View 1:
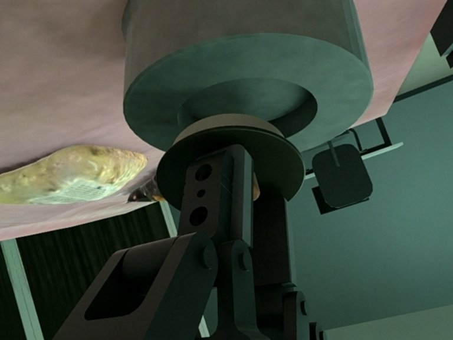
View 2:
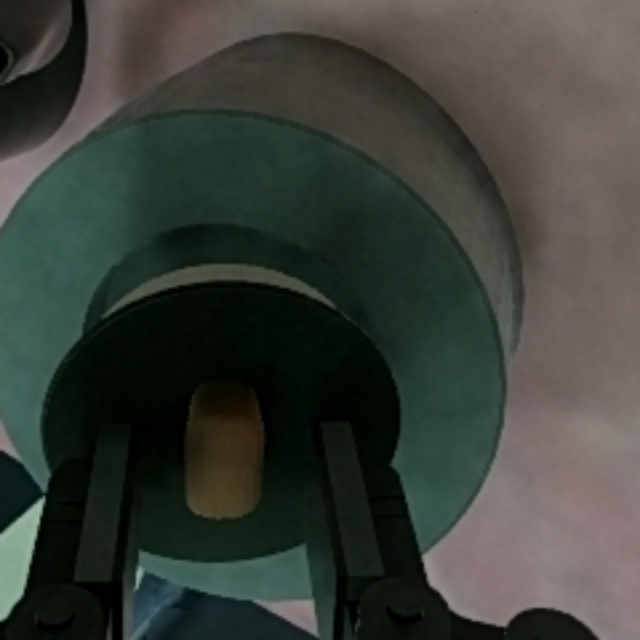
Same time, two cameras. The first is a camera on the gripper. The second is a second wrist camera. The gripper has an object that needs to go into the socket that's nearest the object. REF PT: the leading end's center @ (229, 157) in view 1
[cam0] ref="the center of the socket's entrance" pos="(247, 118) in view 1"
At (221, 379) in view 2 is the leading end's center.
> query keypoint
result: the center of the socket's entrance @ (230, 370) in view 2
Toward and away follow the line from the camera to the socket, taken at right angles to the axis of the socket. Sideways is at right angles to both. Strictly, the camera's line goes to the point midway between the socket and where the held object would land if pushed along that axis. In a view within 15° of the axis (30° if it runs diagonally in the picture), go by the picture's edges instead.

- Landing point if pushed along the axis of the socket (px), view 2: (246, 333)

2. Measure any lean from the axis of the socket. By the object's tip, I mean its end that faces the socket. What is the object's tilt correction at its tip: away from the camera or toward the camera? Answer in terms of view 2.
The tip needs 2° away from the camera.
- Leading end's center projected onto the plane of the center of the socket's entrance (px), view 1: (227, 121)

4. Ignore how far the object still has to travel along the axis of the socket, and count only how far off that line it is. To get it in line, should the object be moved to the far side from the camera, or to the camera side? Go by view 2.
To the far side from the camera, 8.9 mm.

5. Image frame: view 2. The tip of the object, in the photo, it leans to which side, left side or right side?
left
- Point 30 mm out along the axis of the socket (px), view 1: (252, 182)
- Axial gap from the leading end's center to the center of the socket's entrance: 17.3 mm
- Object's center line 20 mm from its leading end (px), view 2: (224, 461)

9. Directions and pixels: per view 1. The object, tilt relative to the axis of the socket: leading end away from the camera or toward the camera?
Away

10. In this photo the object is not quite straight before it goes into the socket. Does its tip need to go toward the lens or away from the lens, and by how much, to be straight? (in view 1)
Toward the lens, 19°
